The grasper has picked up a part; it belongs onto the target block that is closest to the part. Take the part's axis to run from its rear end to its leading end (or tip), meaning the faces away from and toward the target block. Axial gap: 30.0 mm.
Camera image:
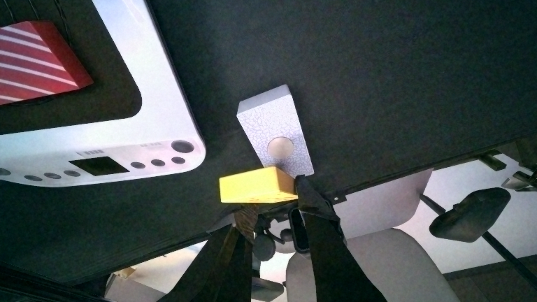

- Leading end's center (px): (272, 180)
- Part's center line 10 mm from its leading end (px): (274, 198)
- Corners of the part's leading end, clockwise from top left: (217, 176), (274, 163), (302, 183), (270, 189)
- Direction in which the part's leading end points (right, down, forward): [-0.15, -0.94, 0.31]
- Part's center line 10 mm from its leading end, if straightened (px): (273, 194)
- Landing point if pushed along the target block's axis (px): (269, 150)
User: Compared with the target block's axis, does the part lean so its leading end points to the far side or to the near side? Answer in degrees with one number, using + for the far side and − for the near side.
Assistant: -36
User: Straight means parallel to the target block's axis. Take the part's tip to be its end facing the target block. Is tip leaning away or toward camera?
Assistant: toward
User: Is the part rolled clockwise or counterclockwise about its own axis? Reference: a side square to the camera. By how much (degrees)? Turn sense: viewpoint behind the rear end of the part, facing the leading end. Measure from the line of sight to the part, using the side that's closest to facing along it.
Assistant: Counterclockwise, 16 deg
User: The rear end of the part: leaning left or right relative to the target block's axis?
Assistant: Right
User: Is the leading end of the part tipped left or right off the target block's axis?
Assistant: Left
